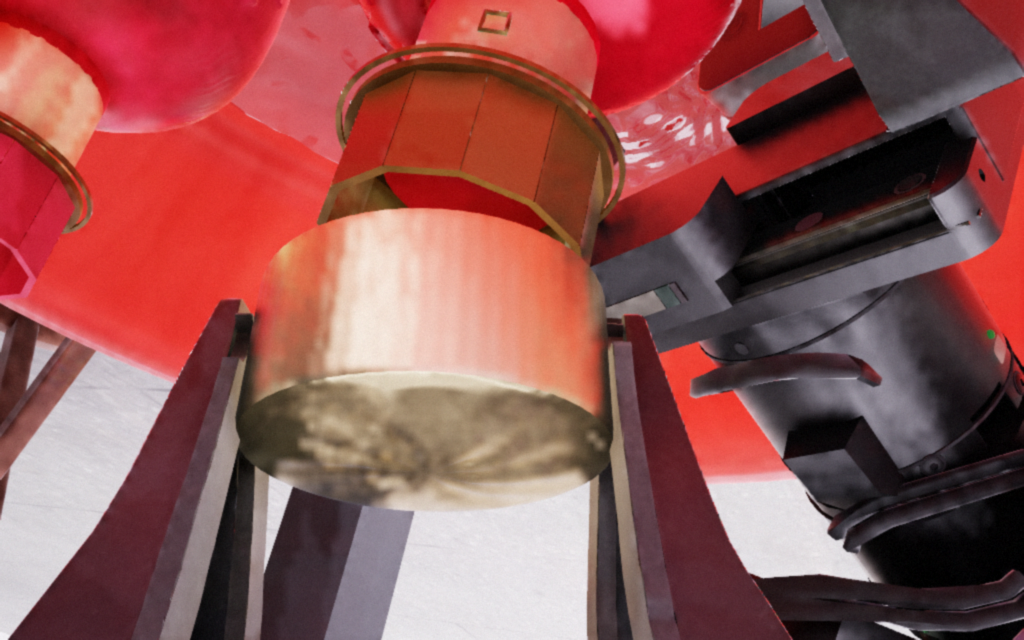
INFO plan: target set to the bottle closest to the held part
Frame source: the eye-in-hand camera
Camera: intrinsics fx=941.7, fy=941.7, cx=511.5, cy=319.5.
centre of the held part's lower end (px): [434, 306]
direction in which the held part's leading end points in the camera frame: [0.01, -0.87, 0.49]
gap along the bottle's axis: 12.7 mm
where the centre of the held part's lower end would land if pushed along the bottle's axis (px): [455, 233]

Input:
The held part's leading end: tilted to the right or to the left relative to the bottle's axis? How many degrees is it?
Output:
11° left

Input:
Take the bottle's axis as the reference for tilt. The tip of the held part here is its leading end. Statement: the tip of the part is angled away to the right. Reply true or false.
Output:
false

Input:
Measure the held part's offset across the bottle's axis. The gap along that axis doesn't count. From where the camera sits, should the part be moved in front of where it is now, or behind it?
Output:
behind

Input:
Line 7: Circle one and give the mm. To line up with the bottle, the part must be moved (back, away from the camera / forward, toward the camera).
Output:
Back, away from the camera, 6.4 mm
